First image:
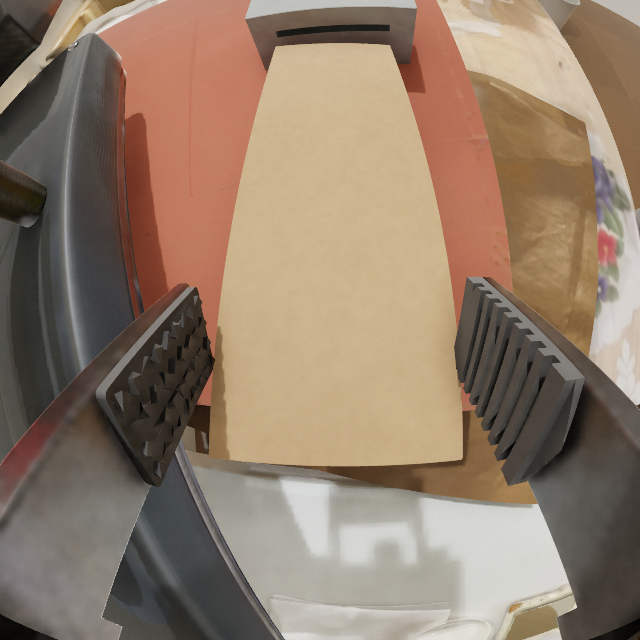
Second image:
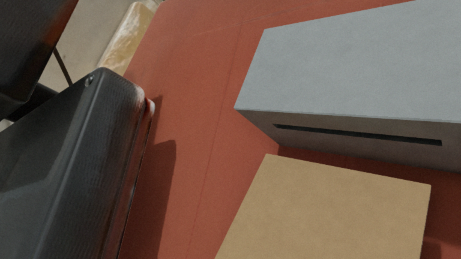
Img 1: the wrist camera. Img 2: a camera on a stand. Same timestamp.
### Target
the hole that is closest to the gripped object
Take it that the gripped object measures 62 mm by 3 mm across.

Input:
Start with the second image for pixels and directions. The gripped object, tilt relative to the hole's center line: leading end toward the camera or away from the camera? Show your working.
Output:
If it were straight, the gripped object would be seen about 77° from end-on
It's seen about 63° from end-on
Its rear end leans 77 - 63 = 14° toward the camera, so its leading end points away from the camera
Answer: away
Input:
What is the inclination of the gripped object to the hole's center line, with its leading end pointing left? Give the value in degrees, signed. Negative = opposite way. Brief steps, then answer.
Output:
Leading end at (334, 168)
30 mm back along its center line: (309, 240)
If it were straight, that would be at (313, 244)
The difference has a component of 5.2 px left
At about 3.03 px/mm, that's 5.2 / 3.03 = 1.7 mm
Its rear end leans asin(1.7 / 30) = 3° that way, so its leading end points right
Answer: -3
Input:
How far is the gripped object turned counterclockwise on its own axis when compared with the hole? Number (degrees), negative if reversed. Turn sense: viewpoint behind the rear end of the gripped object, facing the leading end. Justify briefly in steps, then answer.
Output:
Across its leading end, its midline runs from (267, 154) to (431, 186)
Matched to the hole, that would run from (269, 157) to (431, 183)
So it's rolled about 4° clockwise
Answer: -4
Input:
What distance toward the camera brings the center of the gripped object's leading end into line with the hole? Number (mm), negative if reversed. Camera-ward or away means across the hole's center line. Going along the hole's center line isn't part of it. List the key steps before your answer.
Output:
The second image: leading end at (334, 168), hole at (341, 132)
The first image: leading end at (332, 45), hole at (332, 28)
Let g be the gap along the axis, d the offset away from the second image's camera, and s the offset to the right in the second image
s ≈ 1.0 mm
In the second image it looks 14.1 mm out along the axis: 0.94 g + 0.35 d = 14.1
In the first image it looks 10.3 mm out along the axis: 0.56 g + 0.79 d + 0.24 s = 10.3
Solving: g = 13.9 mm, d = 2.9 mm
Answer: +2.9
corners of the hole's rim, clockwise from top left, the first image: (275, 31), (390, 24), (389, 31), (277, 37)
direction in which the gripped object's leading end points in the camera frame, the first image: [0.02, -0.96, 0.30]
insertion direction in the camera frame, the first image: [0.02, -1.00, 0.05]
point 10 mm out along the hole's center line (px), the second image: (335, 156)
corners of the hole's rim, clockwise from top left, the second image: (271, 123), (441, 140), (442, 146), (277, 128)
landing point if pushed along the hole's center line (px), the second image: (343, 135)
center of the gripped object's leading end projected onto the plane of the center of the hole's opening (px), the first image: (332, 32)
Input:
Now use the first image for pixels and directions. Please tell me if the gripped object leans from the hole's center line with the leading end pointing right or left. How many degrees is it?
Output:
left, 1°
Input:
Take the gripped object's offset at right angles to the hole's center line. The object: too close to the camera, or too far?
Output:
Too far
